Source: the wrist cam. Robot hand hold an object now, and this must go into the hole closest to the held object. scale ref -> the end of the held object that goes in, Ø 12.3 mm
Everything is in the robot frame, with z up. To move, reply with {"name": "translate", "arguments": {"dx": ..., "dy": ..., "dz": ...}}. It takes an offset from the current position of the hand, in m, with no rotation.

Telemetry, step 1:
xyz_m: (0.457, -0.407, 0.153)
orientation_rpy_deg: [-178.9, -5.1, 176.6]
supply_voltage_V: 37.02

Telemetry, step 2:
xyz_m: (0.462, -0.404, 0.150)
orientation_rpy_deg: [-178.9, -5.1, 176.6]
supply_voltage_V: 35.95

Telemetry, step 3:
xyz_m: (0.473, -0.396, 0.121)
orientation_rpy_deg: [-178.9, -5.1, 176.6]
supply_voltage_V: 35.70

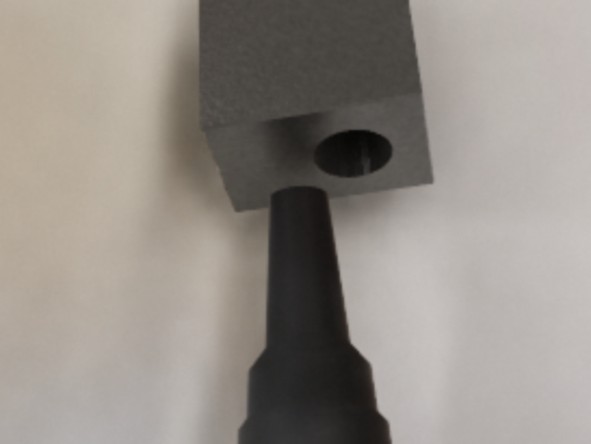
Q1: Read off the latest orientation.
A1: [-178.9, -5.1, 176.6]
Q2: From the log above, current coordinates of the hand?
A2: (0.473, -0.396, 0.121)
